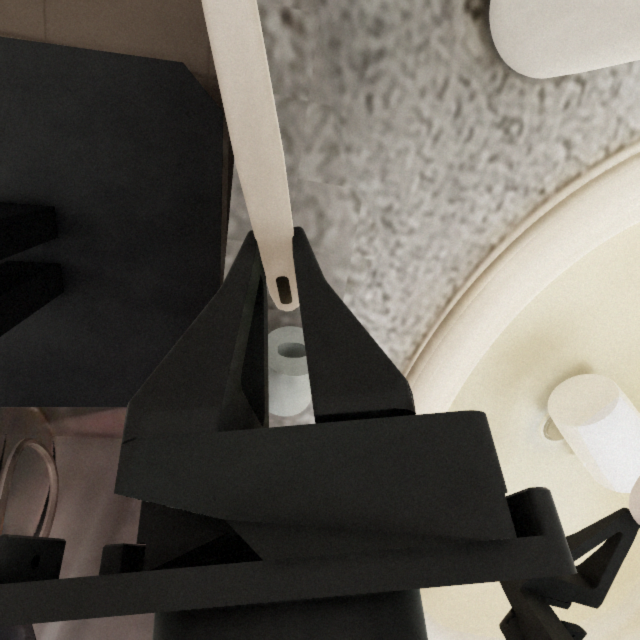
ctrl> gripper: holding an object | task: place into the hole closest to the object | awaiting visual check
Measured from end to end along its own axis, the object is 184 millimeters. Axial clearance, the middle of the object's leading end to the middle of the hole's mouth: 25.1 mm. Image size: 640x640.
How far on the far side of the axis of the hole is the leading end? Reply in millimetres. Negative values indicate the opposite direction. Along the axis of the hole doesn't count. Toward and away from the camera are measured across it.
1.8
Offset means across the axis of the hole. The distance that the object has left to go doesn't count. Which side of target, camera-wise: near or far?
Far.
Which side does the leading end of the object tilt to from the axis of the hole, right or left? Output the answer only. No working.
right
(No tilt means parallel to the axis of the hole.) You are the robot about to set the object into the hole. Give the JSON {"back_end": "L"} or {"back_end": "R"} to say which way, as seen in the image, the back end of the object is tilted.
{"back_end": "L"}
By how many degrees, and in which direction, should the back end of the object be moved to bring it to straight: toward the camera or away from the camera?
11°, away from the camera
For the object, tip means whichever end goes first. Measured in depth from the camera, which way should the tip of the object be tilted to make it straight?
Toward the camera
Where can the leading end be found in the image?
[288, 308]
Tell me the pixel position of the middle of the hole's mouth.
[292, 350]
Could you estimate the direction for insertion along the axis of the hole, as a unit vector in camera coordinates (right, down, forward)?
[-0.17, 0.64, 0.75]
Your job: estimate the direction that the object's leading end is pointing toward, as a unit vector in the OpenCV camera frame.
[0.04, 0.51, 0.86]
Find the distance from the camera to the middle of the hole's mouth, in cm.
19.1 cm
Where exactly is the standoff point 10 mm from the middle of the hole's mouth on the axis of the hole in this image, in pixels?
[295, 336]
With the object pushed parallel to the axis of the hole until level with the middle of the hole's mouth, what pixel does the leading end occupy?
[282, 344]
